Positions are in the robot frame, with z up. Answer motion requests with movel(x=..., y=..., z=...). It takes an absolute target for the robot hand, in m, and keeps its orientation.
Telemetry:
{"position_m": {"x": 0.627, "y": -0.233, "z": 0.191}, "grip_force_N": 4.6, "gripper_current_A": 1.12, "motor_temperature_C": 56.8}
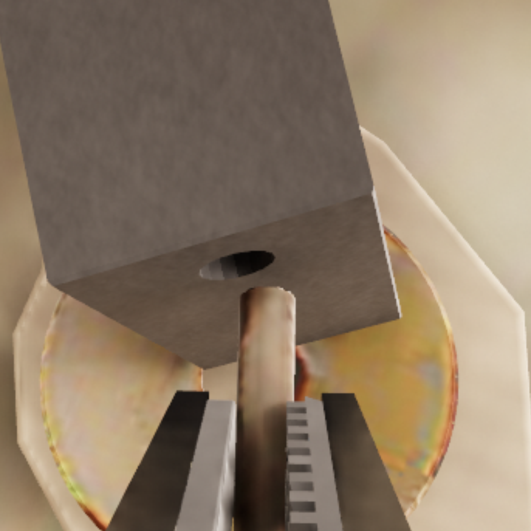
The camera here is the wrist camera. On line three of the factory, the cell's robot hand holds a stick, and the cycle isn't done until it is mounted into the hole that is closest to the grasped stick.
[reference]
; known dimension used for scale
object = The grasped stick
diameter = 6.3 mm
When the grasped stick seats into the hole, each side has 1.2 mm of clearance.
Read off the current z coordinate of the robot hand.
0.191
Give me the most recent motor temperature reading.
56.8 C
